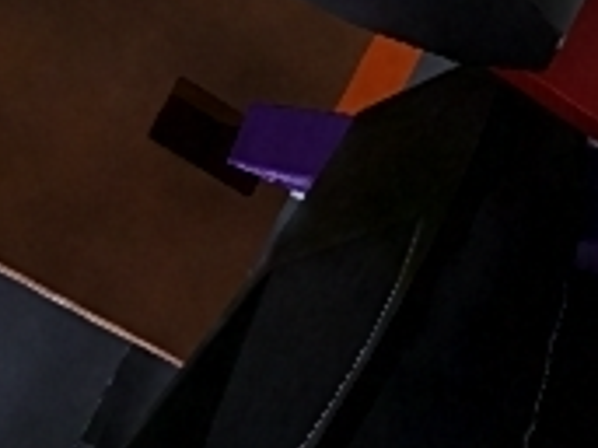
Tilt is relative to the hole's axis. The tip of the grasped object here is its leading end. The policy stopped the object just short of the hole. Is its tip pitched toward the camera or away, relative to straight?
Its tip is pitched away from the camera.
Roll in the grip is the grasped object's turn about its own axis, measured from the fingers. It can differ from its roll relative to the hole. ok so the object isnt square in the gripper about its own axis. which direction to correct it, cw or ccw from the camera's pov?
cw
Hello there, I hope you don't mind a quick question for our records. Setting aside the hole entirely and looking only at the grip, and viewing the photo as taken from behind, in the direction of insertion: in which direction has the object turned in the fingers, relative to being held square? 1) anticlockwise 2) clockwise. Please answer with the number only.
1
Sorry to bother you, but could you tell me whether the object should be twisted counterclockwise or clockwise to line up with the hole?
Clockwise
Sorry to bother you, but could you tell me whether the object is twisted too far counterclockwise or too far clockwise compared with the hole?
Counterclockwise
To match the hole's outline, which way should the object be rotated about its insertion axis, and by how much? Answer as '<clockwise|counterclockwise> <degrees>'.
clockwise 7
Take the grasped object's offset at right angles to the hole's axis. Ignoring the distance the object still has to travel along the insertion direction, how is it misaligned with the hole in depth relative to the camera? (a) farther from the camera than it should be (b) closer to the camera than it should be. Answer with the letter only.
a
